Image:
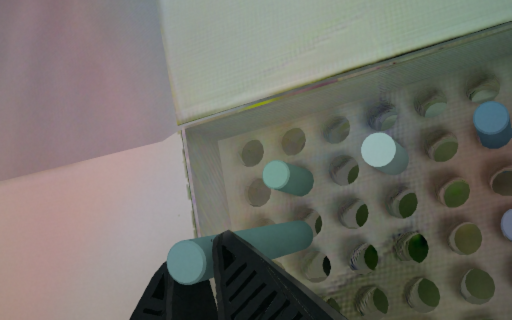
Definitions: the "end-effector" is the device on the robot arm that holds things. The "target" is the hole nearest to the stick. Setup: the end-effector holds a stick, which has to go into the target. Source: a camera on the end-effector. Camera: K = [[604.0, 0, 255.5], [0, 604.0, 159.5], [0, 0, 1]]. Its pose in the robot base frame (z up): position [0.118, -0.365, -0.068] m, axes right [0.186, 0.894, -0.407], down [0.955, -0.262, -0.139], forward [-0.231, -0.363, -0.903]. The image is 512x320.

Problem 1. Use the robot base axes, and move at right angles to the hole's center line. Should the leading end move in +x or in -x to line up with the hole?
-x

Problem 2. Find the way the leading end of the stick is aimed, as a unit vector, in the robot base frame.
[-0.10, -0.04, -0.99]

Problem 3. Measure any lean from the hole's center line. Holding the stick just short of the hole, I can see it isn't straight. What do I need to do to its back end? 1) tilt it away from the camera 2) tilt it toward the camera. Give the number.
1

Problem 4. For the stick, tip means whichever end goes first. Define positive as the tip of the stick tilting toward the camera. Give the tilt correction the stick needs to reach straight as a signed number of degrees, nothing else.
4.0

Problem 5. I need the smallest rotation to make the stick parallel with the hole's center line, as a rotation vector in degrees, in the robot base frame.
[2, -6, 0]

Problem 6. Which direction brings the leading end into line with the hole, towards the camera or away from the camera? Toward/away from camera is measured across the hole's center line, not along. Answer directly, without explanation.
Towards

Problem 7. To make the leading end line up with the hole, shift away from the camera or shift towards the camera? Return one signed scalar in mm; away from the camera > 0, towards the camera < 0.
-2.0

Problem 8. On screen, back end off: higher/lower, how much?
Lower, 5.0°

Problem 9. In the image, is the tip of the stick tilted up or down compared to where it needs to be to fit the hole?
up

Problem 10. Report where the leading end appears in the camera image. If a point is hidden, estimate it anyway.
[298, 235]

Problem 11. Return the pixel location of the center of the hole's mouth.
[307, 223]

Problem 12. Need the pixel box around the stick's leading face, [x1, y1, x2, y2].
[284, 220, 313, 250]

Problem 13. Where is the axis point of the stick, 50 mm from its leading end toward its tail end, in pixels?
[230, 251]

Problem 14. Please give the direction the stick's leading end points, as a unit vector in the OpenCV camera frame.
[0.35, 0.05, 0.94]

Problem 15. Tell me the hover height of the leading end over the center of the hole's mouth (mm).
0.7 mm

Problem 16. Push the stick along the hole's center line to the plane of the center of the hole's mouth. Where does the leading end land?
[299, 235]

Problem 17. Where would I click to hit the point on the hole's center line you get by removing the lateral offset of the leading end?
[306, 223]
